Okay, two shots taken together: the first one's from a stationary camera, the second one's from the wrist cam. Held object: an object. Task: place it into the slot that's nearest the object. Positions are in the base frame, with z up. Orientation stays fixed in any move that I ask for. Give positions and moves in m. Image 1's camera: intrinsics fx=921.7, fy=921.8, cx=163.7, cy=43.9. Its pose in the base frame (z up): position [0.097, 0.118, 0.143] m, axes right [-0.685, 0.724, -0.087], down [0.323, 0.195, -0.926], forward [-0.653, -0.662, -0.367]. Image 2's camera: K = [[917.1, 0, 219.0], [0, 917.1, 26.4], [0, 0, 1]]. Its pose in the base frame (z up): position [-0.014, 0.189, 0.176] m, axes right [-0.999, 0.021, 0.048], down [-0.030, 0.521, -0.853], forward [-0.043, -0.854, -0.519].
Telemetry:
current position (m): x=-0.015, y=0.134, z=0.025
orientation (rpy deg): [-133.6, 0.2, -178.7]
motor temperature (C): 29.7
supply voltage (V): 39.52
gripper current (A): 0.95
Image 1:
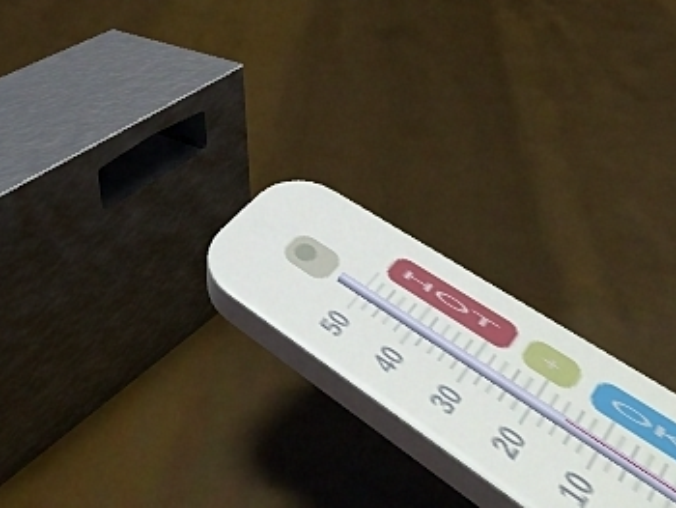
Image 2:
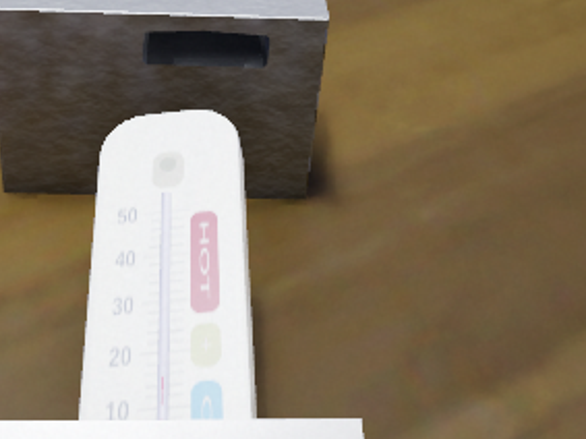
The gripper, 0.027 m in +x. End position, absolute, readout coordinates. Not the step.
x=0.012, y=0.134, z=0.025
